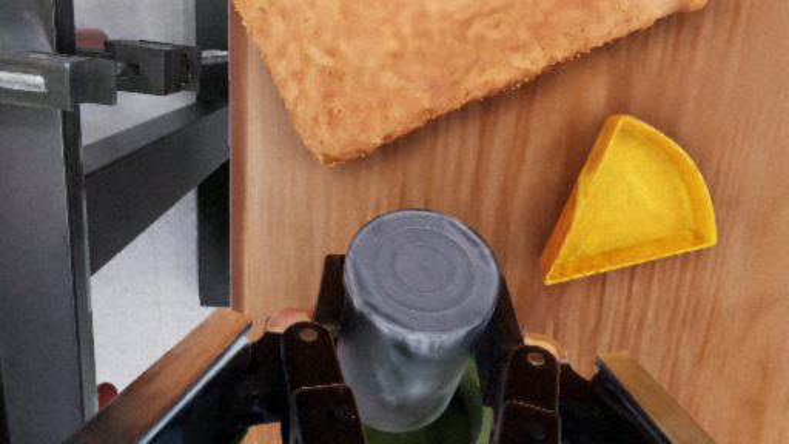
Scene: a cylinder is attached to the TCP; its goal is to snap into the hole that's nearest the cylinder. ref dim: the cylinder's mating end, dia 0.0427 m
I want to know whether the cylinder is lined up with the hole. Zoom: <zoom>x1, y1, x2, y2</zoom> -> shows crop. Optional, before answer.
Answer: <zoom>240, 124, 560, 444</zoom>
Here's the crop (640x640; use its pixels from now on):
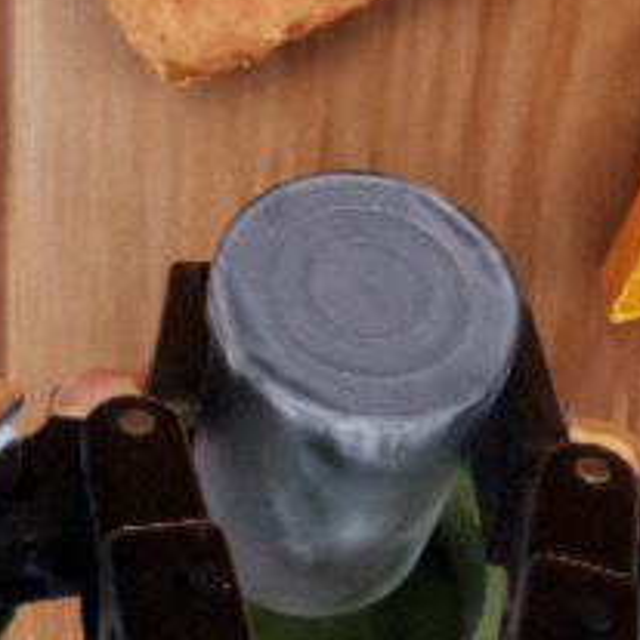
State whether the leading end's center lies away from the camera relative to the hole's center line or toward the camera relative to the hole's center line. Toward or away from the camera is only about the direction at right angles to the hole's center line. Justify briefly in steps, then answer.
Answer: Leading end at [308, 496], hole at [353, 559]
Gap along the axis ≈ 4.4 mm
Pushed straight in, it lands at [305, 507]
Its miss has a component of 31.8 px away from the camera
Scale that way ≈ 5.37 px/mm
Offset = 31.8 / 5.37 = 5.9 mm
Answer: away
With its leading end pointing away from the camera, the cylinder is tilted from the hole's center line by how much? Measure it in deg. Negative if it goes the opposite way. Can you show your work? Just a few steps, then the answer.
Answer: If it were straight, the cylinder would be seen about 26° from end-on
It's seen about 28° from end-on
Its back end leans 28 - 26 = 2° away from the camera, so its leading end points toward the camera
Answer: -2
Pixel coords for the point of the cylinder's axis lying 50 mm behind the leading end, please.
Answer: [355, 334]
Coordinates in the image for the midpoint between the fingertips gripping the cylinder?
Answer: [344, 324]
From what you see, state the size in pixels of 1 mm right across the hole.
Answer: 5.9
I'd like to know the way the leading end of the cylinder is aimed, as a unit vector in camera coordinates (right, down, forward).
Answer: [-0.13, 0.64, 0.75]
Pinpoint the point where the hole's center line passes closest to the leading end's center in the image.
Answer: [357, 548]
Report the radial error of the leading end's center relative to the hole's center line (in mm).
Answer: 12.3 mm
